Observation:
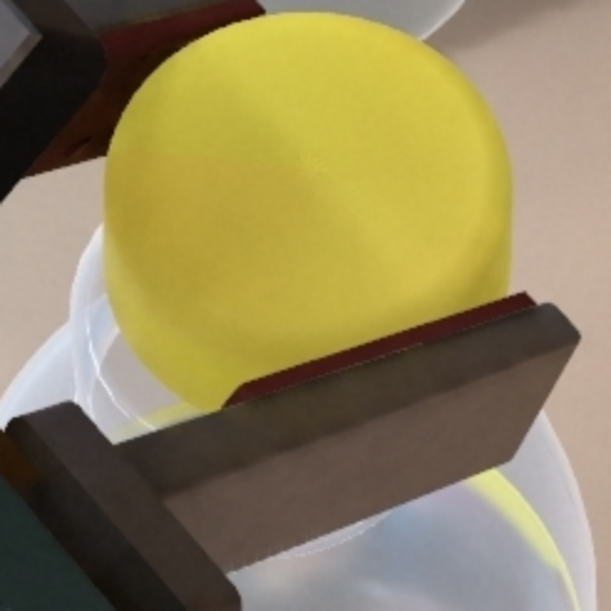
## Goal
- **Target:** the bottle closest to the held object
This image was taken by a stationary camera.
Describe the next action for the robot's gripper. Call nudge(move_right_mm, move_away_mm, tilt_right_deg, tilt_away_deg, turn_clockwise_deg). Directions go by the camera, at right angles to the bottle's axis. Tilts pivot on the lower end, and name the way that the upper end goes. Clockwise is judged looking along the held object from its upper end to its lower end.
nudge(-5.3, -3.4, -1, -1, 0)

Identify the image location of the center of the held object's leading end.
[307, 262]

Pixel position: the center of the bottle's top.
[255, 309]

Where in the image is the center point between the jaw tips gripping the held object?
[366, 206]

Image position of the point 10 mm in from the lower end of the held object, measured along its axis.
[308, 209]

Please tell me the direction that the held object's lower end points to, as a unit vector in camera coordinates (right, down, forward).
[-0.06, 0.53, 0.85]

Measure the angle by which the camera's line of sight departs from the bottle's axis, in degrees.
29

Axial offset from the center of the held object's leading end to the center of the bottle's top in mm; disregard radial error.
3.0 mm

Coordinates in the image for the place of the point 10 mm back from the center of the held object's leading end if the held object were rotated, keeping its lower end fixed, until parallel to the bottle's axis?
[305, 211]

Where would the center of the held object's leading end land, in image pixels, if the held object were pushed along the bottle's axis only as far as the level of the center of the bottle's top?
[308, 277]
